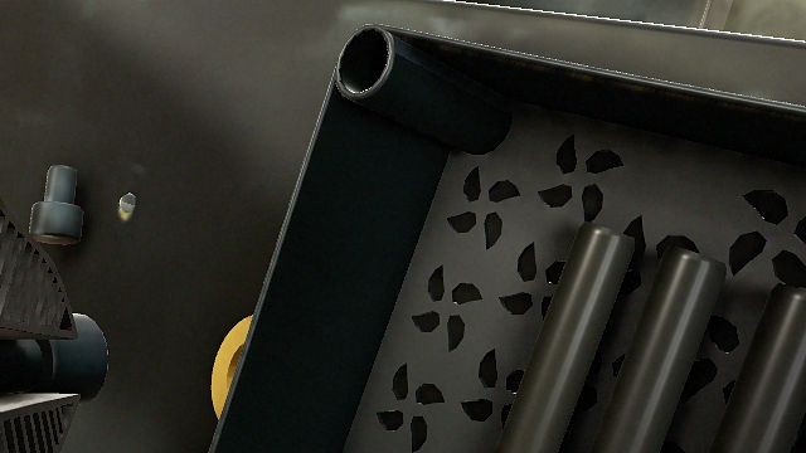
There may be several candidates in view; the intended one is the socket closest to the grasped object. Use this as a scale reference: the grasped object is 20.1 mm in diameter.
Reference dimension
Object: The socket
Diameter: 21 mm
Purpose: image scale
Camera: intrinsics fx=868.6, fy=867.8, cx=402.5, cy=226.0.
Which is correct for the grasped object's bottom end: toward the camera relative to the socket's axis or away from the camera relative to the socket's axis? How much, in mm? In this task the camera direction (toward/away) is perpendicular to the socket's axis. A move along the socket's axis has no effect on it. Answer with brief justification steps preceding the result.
Leading end at (81, 359), socket at (251, 375)
Gap along the axis ≈ 58.8 mm
Pushed straight in, it lands at (274, 385)
Its miss has a component of 25.1 px toward the camera
Scale that way ≈ 2.38 px/mm
Offset = 25.1 / 2.38 = 10.5 mm
Answer: Toward, 10.5 mm

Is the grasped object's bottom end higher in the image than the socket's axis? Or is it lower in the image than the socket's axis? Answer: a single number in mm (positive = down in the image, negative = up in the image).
1.8

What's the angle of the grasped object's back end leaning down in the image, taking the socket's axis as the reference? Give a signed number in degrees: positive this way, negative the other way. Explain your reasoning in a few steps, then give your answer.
Leading end at (81, 359)
10 mm back along its center line: (42, 362)
If it were straight, that would be at (39, 353)
The difference has a component of 8.5 px down in the image
At about 4.73 px/mm, that's 8.5 / 4.73 = 1.8 mm
Its back end leans asin(1.8 / 10) = 10° that way, so its leading end points up in the image
Answer: 10

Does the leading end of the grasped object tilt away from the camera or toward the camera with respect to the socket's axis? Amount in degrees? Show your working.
Leading end at (81, 359)
10 mm back along its center line: (42, 362)
If it were straight, that would be at (39, 353)
The difference has a component of 3.1 px toward the camera
At about 2.31 px/mm, that's 3.1 / 2.31 = 1.3 mm
Its back end leans asin(1.3 / 10) = 7° that way, so its leading end points away from the camera
Answer: Away, 7°
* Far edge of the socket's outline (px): (227, 372)
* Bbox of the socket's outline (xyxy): [226, 338, 276, 413]
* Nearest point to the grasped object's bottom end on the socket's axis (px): (59, 347)
